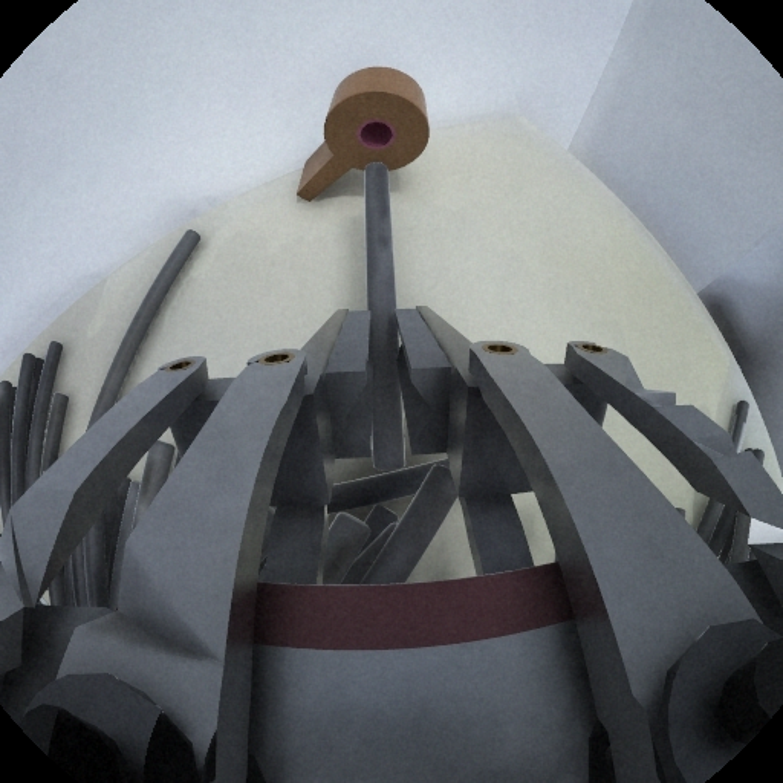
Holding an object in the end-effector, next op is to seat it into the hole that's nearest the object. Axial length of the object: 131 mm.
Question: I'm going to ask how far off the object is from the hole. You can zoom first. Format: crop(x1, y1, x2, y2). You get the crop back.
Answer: crop(310, 90, 470, 250)
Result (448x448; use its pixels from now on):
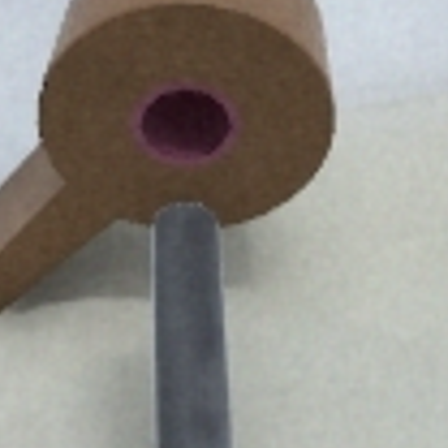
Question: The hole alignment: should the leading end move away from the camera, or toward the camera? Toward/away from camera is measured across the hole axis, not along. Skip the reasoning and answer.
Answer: toward
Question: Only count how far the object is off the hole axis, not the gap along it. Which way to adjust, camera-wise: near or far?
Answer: Near.
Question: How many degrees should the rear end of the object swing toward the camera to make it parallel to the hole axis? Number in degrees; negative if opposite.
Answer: 6
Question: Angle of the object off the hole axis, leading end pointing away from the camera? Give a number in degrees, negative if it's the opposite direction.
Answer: -6
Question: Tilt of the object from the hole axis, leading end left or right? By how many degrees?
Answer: left, 4°
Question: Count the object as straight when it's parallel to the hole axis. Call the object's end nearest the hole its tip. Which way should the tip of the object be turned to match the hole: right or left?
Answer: Right
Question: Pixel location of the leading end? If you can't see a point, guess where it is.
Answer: [184, 220]
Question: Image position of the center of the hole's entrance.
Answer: [185, 125]
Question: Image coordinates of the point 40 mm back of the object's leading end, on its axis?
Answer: [192, 408]
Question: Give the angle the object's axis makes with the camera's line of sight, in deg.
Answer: 44°
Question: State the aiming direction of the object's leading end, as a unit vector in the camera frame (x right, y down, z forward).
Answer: [-0.05, -0.99, 0.15]
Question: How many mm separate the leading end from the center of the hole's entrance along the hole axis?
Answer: 19.8 mm
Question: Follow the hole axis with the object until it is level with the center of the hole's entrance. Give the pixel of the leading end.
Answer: [189, 157]
